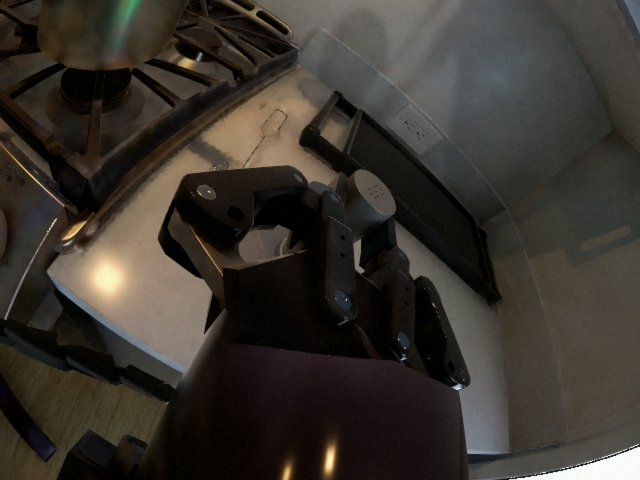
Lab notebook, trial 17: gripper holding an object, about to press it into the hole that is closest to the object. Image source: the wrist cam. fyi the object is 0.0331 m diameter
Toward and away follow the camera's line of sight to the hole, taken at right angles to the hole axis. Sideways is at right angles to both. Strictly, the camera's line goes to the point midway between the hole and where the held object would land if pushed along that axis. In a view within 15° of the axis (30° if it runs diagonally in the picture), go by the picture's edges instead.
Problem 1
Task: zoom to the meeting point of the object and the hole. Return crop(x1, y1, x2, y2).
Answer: crop(220, 150, 380, 310)
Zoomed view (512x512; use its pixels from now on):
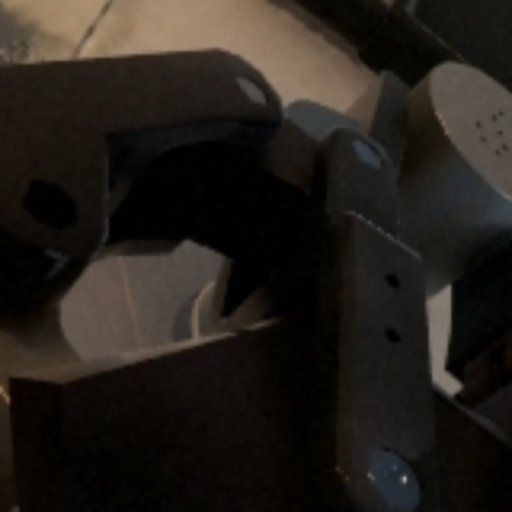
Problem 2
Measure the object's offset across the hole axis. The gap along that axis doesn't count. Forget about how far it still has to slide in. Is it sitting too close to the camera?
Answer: Yes
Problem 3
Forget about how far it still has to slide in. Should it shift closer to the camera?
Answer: No
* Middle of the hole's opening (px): [239, 352]
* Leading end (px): [253, 342]
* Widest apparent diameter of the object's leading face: 144 px
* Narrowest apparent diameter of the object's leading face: 103 px
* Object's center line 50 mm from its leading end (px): [393, 224]
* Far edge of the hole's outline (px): [279, 318]
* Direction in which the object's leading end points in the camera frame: [-0.58, 0.49, 0.65]
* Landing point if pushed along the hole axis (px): [232, 360]
